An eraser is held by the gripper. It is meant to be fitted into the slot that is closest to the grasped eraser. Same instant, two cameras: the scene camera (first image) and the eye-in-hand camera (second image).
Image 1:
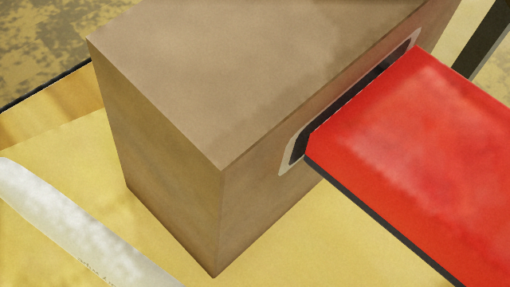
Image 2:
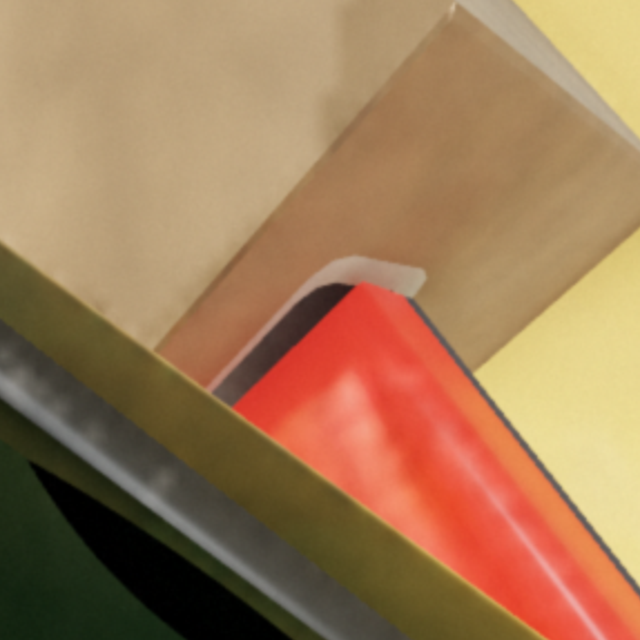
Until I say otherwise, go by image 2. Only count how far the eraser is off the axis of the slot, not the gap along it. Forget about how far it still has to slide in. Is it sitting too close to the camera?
Yes
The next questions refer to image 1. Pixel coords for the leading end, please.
(358, 100)
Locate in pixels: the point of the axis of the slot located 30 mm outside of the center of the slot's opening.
(416, 158)
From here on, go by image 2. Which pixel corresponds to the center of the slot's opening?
(236, 419)
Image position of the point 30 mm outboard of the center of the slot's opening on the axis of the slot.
(343, 579)
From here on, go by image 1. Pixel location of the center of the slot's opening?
(350, 101)
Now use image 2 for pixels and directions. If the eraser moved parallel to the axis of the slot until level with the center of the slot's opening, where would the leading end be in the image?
(252, 407)
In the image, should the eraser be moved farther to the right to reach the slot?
No
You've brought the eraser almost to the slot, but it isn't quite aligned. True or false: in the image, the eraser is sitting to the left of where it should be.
False
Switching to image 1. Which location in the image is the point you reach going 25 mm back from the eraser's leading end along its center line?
(415, 143)
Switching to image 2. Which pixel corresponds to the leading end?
(257, 414)
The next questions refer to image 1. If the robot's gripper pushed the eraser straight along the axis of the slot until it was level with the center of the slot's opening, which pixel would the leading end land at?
(355, 98)
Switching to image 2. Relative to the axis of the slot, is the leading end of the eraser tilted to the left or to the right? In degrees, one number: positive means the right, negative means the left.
1
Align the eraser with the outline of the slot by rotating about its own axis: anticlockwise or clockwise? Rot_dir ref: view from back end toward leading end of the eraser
Anticlockwise
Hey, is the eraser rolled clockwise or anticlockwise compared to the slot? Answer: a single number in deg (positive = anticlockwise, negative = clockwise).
-3
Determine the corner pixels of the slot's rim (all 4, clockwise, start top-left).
(317, 279), (409, 293), (178, 518), (71, 540)
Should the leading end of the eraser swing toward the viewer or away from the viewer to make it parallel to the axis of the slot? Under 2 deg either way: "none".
Toward
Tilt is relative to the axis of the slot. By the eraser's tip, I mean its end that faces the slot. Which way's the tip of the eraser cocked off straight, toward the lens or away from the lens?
Away
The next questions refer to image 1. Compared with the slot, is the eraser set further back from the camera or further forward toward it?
Further back
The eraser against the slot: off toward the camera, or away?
away
